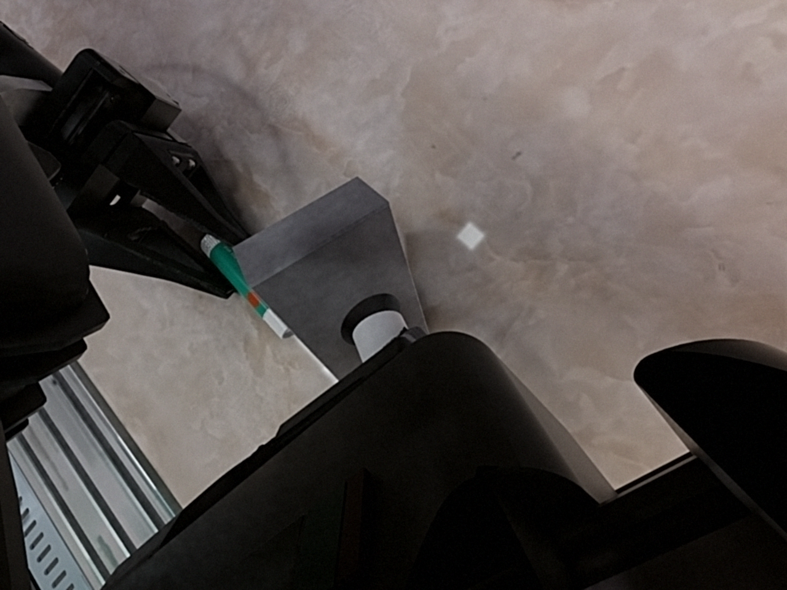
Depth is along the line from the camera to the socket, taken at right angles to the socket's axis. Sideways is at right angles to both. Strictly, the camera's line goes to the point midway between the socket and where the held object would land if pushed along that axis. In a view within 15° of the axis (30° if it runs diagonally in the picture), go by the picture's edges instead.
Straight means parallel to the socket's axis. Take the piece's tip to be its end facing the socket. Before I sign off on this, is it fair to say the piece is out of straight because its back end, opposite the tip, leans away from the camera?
Yes

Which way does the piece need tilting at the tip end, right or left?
Left
